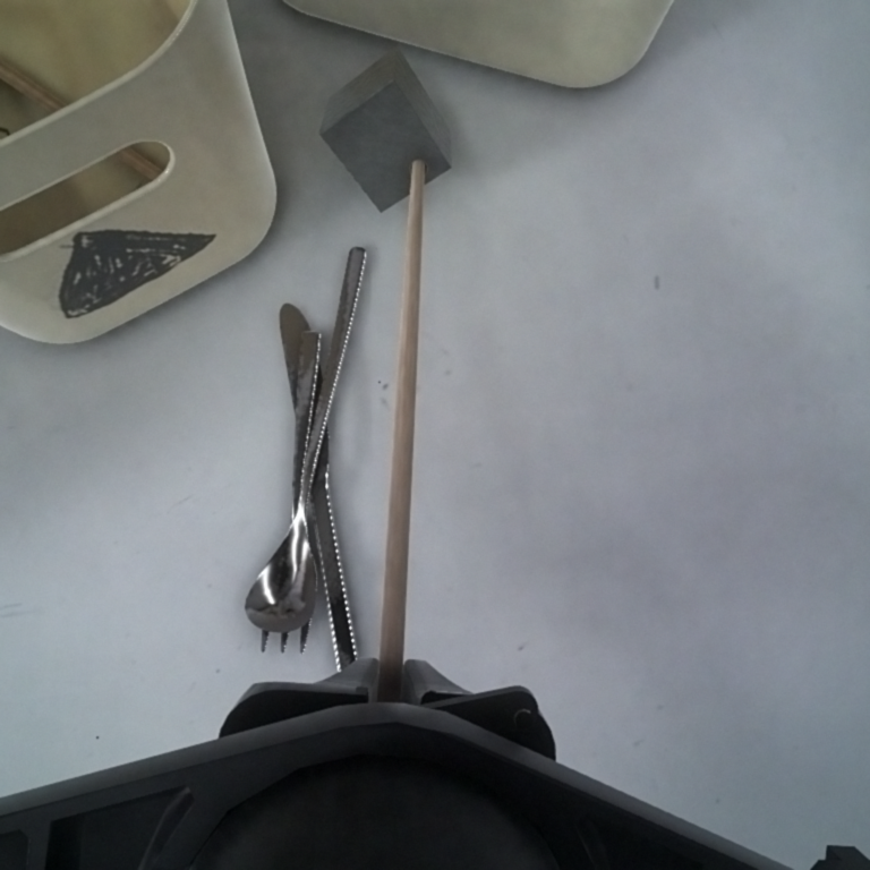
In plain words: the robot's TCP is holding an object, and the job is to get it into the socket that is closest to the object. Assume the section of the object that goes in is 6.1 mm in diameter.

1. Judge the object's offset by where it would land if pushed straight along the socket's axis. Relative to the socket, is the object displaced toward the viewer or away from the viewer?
Toward the viewer

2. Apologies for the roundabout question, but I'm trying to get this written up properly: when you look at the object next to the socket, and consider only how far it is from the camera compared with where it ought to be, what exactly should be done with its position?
Move it farther from the camera

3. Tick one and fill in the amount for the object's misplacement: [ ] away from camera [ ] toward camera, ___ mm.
Toward camera, 4.0 mm

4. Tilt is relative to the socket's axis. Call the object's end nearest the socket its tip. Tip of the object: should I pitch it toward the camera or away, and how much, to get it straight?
Away, 13°
